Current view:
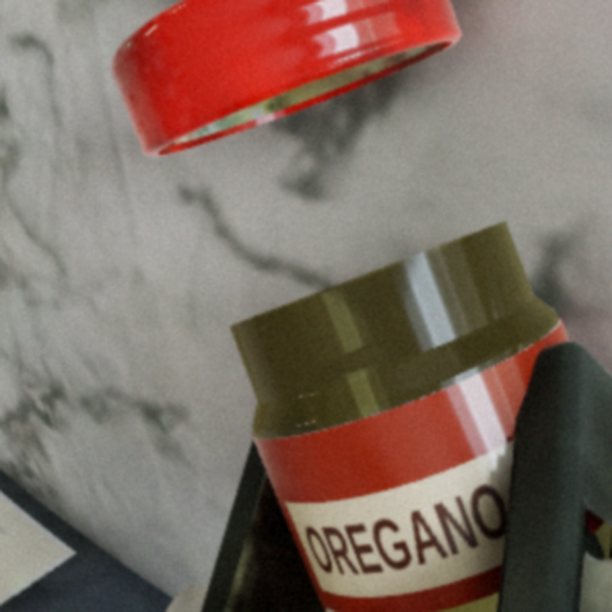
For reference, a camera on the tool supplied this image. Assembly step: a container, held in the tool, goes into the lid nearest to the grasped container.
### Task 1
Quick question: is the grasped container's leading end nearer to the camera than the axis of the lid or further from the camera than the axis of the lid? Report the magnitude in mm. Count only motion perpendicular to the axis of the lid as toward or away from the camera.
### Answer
Unclear from this view: probably between 1 mm further and 16 mm further. A closer look or another angle would help.
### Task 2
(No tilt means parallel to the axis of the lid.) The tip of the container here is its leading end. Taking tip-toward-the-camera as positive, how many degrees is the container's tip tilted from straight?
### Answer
-11.0 degrees
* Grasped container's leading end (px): (367, 274)
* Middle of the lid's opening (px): (304, 98)
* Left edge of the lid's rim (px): (160, 154)
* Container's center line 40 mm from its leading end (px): (467, 536)
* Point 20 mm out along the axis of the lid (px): (359, 241)
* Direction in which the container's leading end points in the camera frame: [-0.35, -0.93, 0.13]
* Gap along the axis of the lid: 25 mm
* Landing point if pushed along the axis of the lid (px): (302, 101)
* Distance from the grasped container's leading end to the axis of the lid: 4 mm
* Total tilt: 11.0°
